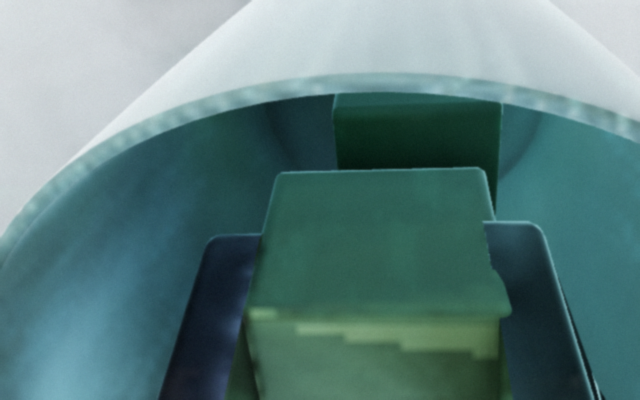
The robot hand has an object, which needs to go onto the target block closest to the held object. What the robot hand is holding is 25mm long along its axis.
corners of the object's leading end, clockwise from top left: (275, 168), (485, 163), (476, 317), (296, 317)
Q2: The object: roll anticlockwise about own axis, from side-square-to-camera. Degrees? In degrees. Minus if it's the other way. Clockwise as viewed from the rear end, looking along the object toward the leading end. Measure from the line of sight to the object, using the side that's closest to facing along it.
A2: 3
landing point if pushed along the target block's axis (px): (385, 164)
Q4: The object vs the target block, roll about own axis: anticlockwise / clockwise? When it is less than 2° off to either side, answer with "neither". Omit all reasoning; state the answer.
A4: neither
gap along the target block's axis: 21.0 mm
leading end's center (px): (382, 247)
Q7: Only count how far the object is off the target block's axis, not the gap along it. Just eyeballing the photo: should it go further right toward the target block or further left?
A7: It should go further right.
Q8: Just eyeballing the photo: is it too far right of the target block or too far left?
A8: It's too far left.
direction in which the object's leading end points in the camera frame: [0.09, -0.57, 0.82]
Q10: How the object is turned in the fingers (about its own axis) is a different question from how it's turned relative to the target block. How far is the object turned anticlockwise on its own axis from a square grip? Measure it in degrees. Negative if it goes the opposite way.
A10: 0
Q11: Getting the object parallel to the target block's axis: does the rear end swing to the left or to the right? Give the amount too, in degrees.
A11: left, 1°
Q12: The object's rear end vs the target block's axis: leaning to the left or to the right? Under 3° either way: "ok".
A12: ok
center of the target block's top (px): (417, 179)
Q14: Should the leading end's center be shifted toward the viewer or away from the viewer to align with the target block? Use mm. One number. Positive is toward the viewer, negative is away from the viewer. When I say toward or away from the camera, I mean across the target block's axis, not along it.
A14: -2.8
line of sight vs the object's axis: 39°
